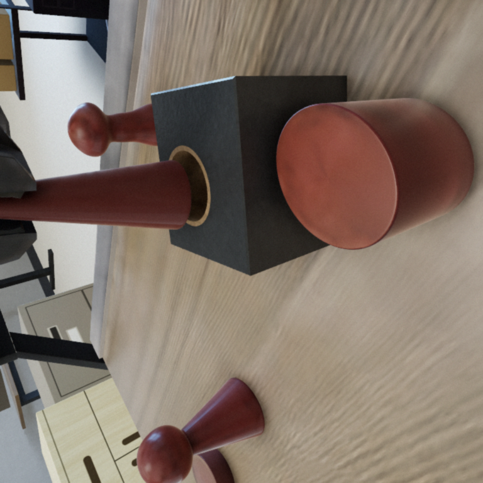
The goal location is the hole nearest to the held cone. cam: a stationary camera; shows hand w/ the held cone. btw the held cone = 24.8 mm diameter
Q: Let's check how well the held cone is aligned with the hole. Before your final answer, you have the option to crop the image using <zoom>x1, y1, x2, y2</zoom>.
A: <zoom>0, 50, 300, 350</zoom>
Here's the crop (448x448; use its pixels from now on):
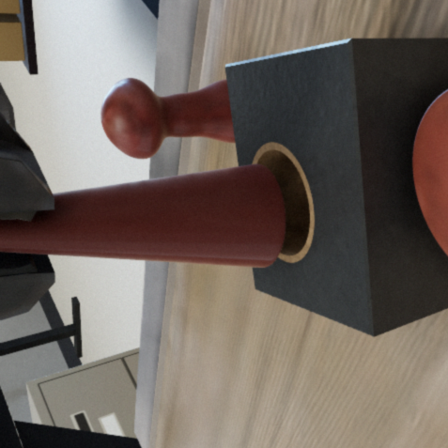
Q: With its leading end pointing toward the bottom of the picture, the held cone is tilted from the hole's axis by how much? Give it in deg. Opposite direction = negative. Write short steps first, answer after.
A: Leading end at (260, 216)
50 mm back along its center line: (26, 225)
If it were straight, that would be at (32, 262)
The difference has a component of 37.1 px toward the top of the picture
At about 5.32 px/mm, that's 37.1 / 5.32 = 7.0 mm
Its back end leans asin(7.0 / 50) = 8° that way, so its leading end points toward the bottom of the picture
Answer: +8
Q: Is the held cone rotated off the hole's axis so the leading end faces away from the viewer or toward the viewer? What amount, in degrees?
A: away, 1°
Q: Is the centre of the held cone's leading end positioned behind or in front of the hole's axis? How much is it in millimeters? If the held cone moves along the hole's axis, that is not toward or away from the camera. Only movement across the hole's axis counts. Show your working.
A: Leading end at (260, 216), hole at (279, 203)
Gap along the axis ≈ 4.4 mm
Pushed straight in, it lands at (275, 213)
Its miss has a component of 6.1 px away from the viewer
Scale that way ≈ 2.03 px/mm
Offset = 6.1 / 2.03 = 3.0 mm
Answer: behind, 3.0 mm
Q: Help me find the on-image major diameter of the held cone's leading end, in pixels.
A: 104 px
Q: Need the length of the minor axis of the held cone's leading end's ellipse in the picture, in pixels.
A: 50 px
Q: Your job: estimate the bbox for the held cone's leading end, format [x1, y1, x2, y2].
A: [236, 164, 286, 267]
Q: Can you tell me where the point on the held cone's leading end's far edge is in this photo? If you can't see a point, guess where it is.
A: (237, 220)
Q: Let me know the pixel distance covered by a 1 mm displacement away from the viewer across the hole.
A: 2.1
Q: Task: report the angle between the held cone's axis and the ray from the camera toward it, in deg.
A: 62°
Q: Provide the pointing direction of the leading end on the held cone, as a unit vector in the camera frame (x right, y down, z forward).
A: [0.79, -0.11, 0.61]
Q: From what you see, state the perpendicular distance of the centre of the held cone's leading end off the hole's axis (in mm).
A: 3.6 mm
